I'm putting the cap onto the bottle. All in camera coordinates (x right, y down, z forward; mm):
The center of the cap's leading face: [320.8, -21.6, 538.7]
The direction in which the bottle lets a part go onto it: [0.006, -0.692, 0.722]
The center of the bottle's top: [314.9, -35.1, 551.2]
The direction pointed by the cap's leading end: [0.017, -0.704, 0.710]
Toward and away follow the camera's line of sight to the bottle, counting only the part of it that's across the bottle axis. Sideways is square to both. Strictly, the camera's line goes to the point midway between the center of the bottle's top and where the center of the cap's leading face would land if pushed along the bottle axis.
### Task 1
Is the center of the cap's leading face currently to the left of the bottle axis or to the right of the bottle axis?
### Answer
Right
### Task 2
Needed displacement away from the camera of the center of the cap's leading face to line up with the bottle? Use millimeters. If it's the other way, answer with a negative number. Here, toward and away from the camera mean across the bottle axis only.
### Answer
-4.7
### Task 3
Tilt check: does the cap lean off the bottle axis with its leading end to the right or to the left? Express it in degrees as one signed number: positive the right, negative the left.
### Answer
1
